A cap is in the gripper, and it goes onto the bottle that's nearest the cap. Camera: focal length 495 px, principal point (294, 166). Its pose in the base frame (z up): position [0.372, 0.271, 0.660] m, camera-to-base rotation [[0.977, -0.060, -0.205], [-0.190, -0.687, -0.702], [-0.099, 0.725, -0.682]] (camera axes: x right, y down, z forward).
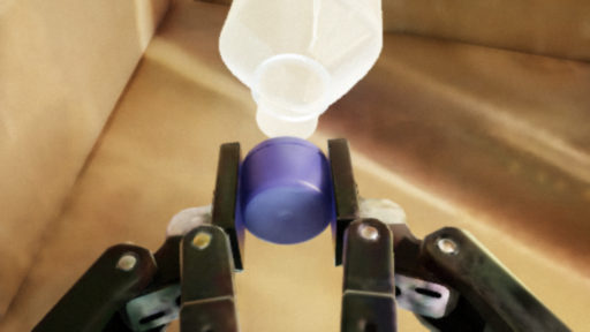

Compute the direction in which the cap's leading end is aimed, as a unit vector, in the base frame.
[-0.15, -0.08, -0.99]
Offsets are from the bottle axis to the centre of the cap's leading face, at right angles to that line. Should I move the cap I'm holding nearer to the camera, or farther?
I should move it farther.
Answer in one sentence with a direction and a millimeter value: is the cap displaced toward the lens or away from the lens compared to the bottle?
It is displaced 2 mm toward the lens.
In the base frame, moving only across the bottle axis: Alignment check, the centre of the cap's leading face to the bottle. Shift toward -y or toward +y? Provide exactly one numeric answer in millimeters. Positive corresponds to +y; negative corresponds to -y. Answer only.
-1
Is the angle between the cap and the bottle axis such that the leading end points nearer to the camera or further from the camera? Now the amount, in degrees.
7° further
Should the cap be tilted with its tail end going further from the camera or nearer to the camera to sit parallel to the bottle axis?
further
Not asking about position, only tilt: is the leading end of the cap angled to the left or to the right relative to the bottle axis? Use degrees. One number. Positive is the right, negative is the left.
-6
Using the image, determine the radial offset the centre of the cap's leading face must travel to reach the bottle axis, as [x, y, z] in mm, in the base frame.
[-2.9, -1.4, 0.0]
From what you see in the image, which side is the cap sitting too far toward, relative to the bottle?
The right
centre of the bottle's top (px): (286, 120)
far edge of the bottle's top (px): (283, 142)
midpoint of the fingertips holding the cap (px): (285, 161)
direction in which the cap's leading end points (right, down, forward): [-0.03, -0.65, 0.76]
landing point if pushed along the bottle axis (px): (293, 117)
